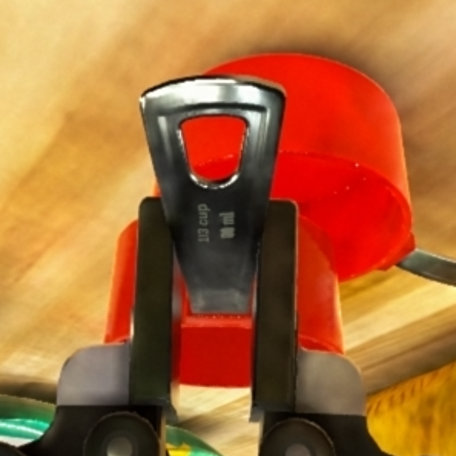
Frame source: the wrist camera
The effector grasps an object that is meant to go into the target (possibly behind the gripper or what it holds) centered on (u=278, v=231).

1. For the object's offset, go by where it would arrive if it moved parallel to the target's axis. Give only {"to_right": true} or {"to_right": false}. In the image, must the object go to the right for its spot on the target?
{"to_right": true}
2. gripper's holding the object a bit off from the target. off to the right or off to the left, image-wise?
to the left
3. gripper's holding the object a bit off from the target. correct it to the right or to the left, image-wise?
to the right
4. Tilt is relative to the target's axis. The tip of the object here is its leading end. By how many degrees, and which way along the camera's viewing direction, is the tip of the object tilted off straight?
6.7° toward the camera
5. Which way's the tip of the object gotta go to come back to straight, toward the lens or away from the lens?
Away
